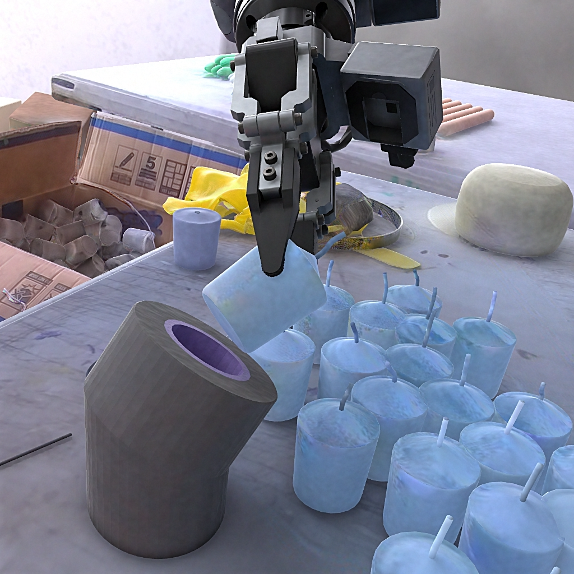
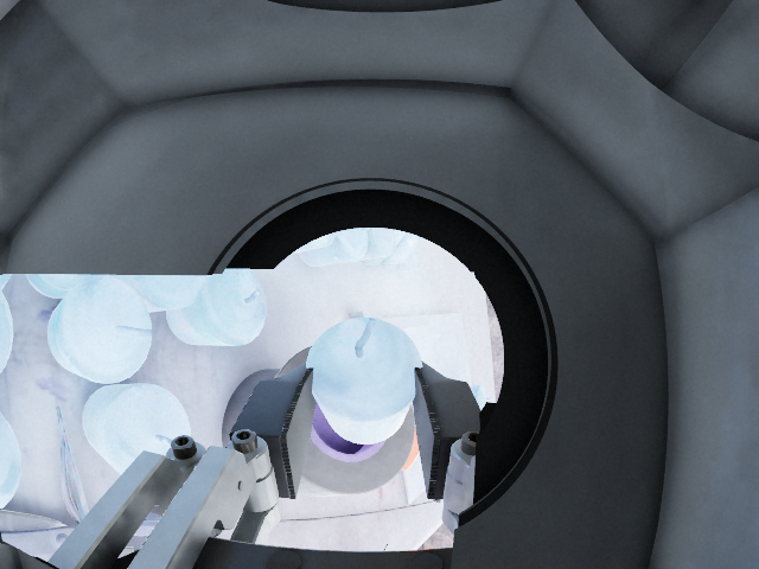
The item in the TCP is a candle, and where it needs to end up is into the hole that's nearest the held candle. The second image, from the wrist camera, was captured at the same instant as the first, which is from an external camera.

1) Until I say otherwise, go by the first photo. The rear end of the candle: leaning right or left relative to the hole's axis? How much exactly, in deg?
right, 20 deg

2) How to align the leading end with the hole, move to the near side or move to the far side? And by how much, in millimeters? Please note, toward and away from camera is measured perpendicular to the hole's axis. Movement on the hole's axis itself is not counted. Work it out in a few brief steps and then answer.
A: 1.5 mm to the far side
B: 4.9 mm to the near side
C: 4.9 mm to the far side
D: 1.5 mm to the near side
The first photo: leading end at (223, 323), hole at (208, 349)
The second photo: leading end at (365, 407), hole at (348, 414)
Let g be the gap along the axis, d the offset away from the first photo's camera, and s the offset to the right in the first photo
s ≈ -0.8 mm
In the first photo it looks 12.6 mm out along the axis: 0.96 g + 0.27 d = 12.6
In the second photo it looks 7.9 mm out along the axis: 0.48 g - 0.88 d - 0.08 s = 7.9
Solving: g = 13.6 mm, d = -1.5 mm
Answer: A

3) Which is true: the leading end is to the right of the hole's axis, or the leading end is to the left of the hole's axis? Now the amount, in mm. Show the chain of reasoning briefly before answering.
Leading end at (223, 323), hole at (208, 349)
Gap along the axis ≈ 13.6 mm
Pushed straight in, it lands at (205, 349)
Its miss has a component of 1.8 px left
Scale that way ≈ 2.38 px/mm
Offset = 1.8 / 2.38 = 0.8 mm
Answer: left, 0.8 mm

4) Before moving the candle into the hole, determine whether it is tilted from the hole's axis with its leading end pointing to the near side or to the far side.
near side
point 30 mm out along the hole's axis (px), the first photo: (247, 291)
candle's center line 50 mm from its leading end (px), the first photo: (317, 255)
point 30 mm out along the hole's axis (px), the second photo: (381, 397)
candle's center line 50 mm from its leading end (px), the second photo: (363, 351)
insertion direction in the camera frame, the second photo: [-0.49, 0.51, 0.71]
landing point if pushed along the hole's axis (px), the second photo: (351, 414)

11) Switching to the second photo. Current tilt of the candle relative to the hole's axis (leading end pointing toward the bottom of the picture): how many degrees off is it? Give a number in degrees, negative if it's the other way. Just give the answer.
+18

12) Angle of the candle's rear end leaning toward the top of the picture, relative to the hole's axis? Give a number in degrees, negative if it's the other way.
+18
